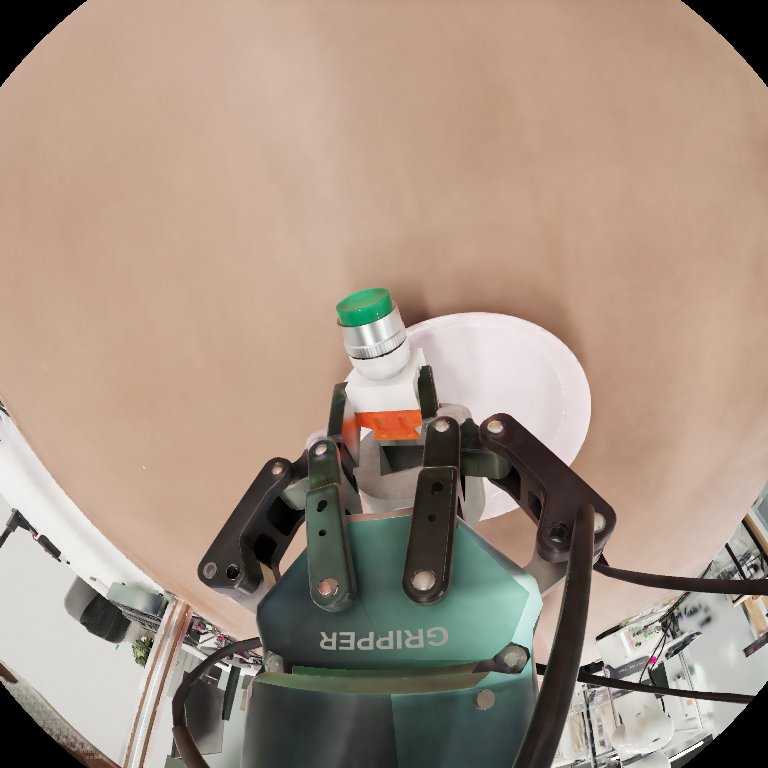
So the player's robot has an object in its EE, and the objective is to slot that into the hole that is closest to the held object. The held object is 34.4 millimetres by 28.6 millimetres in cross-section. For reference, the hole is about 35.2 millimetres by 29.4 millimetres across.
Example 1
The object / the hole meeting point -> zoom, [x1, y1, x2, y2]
[280, 240, 580, 540]
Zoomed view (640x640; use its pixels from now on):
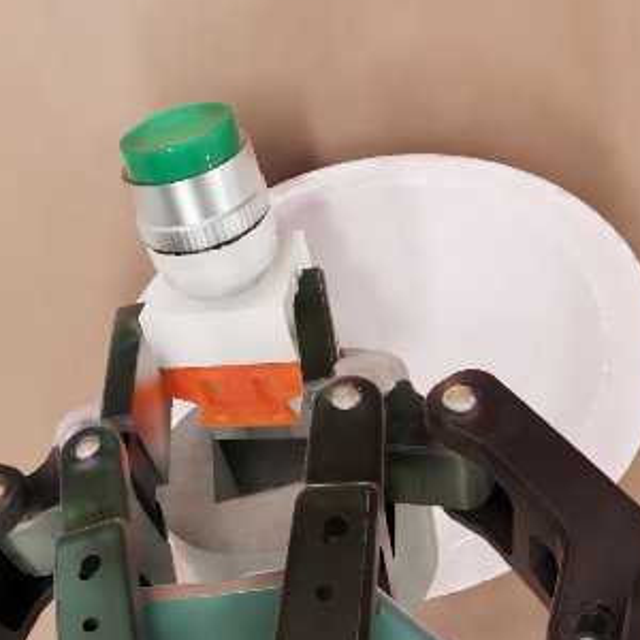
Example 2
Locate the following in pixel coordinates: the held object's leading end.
[274, 424]
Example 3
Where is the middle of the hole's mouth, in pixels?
[279, 446]
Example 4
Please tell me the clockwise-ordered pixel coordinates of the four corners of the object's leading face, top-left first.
[223, 411], [335, 407], [330, 437], [214, 439]
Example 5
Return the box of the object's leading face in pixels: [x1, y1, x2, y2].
[214, 407, 335, 439]
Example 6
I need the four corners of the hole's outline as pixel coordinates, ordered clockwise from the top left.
[211, 427], [337, 393], [358, 466], [214, 503]
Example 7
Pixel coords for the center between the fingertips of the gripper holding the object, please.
[234, 322]
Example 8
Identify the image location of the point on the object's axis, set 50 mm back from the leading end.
[220, 262]
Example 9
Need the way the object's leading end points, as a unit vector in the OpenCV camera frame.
[0.27, 0.78, 0.56]
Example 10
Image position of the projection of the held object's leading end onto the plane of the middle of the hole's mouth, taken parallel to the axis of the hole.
[278, 433]
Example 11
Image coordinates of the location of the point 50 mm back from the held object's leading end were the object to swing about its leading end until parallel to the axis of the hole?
[215, 252]
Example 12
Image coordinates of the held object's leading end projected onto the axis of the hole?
[276, 436]
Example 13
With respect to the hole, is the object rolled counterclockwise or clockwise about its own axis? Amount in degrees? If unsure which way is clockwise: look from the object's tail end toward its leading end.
Clockwise, 18 deg
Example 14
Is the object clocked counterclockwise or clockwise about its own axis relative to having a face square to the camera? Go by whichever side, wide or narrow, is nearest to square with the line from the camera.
Clockwise
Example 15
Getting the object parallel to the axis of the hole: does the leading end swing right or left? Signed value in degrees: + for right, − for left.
0
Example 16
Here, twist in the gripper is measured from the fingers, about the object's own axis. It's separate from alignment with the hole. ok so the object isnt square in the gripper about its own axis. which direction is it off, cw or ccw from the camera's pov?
cw
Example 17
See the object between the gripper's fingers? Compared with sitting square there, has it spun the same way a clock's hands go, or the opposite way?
It has spun the same way as a clock's hands, by 13°.
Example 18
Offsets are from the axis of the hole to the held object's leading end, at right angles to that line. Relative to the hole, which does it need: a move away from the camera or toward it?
toward
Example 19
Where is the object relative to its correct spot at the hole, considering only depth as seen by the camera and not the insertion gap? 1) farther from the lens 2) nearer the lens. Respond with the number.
1
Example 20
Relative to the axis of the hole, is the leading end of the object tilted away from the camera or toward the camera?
Away
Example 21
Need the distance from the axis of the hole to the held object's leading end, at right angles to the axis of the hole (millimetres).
4.9 mm
